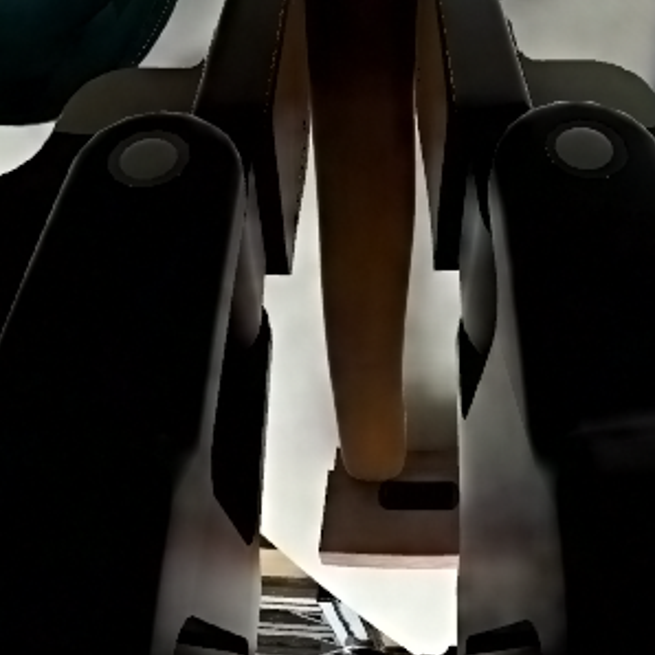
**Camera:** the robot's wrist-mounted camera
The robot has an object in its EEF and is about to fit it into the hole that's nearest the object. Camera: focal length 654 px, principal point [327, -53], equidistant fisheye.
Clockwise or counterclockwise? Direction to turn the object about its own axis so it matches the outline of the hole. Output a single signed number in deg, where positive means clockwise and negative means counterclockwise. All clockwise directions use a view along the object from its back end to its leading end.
+2.6
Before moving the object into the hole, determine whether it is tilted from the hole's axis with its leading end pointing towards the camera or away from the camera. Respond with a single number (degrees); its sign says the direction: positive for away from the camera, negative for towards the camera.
+0.4
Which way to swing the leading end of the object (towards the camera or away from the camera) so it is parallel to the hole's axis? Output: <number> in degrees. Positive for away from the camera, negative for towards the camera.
-0.4
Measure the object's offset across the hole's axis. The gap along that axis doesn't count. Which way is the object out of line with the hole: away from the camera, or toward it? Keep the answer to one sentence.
It is out of line away from the camera.
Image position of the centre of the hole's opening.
[419, 495]
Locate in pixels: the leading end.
[373, 473]
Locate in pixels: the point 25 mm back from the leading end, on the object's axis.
[374, 448]
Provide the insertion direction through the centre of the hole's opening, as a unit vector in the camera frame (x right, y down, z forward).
[0.04, 0.90, 0.43]
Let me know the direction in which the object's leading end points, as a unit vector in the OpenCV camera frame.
[0.05, 0.90, 0.43]
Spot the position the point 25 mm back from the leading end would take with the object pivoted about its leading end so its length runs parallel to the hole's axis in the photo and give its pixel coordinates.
[374, 448]
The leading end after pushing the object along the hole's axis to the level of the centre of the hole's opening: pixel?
[373, 474]
